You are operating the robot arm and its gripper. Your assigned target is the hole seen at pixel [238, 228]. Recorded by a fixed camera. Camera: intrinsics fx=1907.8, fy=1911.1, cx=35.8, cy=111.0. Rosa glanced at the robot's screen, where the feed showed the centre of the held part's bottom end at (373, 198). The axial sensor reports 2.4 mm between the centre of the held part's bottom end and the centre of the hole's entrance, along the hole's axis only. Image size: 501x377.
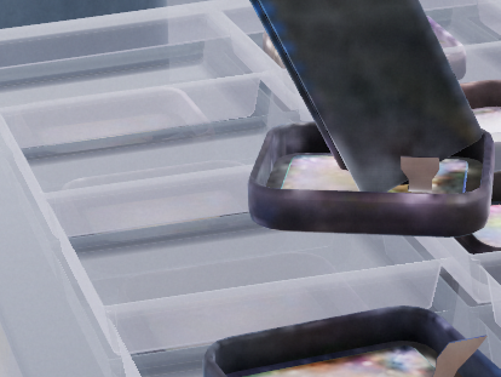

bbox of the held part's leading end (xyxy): [244, 160, 493, 242]
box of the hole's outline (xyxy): [48, 162, 446, 304]
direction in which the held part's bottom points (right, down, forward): [0.07, 0.94, 0.33]
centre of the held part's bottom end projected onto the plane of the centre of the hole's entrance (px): (373, 210)
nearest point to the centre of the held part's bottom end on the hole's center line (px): (238, 216)
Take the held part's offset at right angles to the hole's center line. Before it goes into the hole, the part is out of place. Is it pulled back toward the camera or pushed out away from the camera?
Pushed out
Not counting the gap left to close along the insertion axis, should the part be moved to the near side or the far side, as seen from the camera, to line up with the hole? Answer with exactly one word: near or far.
near
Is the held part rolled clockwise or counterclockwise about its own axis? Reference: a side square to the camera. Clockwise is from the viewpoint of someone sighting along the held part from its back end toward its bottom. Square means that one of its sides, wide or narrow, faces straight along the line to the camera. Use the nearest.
clockwise
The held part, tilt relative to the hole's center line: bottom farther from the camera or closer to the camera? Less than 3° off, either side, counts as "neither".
neither
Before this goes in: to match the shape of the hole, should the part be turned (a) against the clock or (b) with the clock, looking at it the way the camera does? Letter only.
a
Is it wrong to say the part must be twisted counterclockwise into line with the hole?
No
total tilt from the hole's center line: 1.3°
